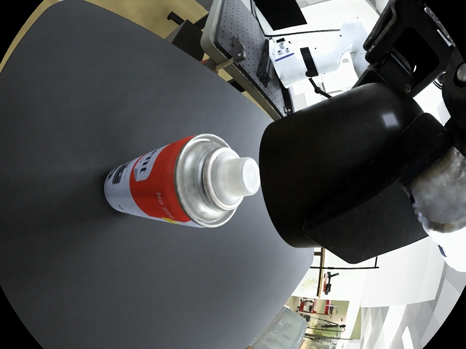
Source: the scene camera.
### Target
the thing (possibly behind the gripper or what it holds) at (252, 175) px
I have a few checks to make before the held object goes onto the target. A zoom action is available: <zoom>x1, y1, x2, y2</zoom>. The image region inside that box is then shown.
<zoom>210, 80, 410, 280</zoom>
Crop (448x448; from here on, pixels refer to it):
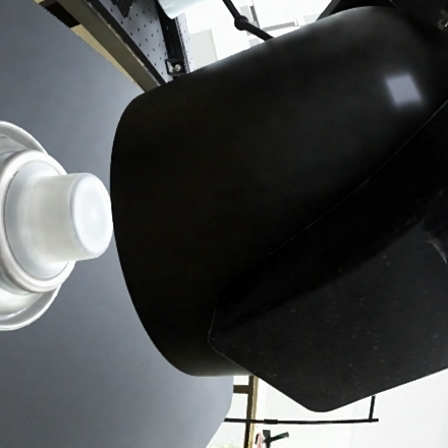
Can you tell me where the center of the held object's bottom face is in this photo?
(199, 228)
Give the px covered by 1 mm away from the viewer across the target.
2.4
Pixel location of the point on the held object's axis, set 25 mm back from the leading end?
(333, 196)
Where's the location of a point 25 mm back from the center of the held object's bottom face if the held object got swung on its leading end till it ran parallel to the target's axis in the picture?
(336, 215)
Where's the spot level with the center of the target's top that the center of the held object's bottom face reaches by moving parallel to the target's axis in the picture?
(97, 237)
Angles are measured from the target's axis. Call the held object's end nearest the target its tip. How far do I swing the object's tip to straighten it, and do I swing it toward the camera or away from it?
10°, toward the camera
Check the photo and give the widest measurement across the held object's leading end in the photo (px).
288 px
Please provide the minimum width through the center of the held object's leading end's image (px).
129 px
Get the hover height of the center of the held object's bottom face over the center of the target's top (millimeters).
21.3 mm
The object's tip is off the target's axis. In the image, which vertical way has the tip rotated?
Down
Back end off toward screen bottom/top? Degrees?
Toward screen top, 7°
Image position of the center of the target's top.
(95, 215)
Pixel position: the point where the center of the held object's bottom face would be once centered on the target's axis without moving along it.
(196, 203)
